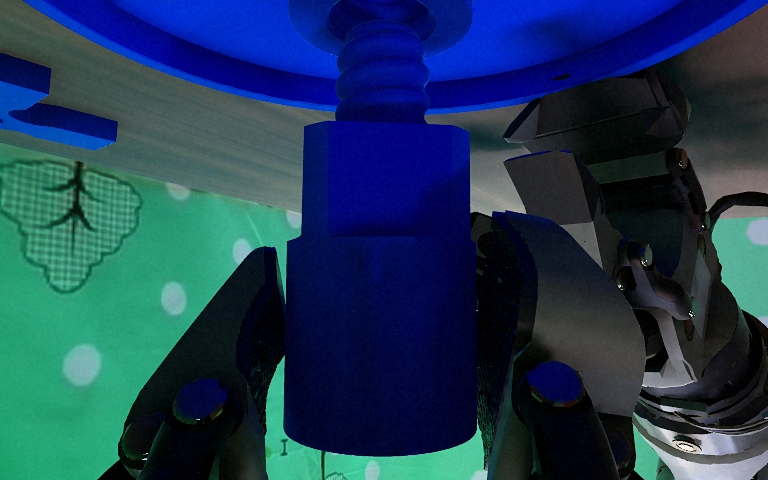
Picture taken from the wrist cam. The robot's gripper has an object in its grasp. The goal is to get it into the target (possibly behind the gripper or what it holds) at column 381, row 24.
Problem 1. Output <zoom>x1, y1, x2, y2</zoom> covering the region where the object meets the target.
<zoom>120, 0, 560, 440</zoom>
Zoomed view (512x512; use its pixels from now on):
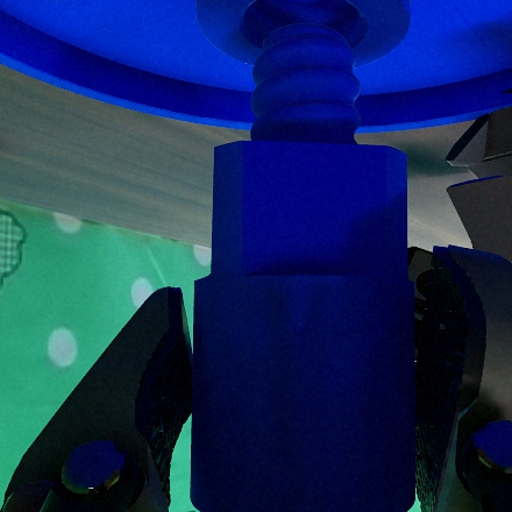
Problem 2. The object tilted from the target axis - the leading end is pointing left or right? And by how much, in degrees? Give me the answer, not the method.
1° left
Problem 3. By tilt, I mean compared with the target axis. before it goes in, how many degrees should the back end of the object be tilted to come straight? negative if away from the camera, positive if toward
+3°
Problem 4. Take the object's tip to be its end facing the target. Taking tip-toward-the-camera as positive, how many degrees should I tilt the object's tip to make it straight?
-3 degrees
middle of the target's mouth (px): [304, 28]
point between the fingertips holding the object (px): [304, 297]
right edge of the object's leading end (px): [349, 42]
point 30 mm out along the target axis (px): [299, 170]
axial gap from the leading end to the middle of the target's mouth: 0.0032 m
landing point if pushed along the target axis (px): [306, 27]
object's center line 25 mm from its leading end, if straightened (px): [302, 160]
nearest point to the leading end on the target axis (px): [303, 43]
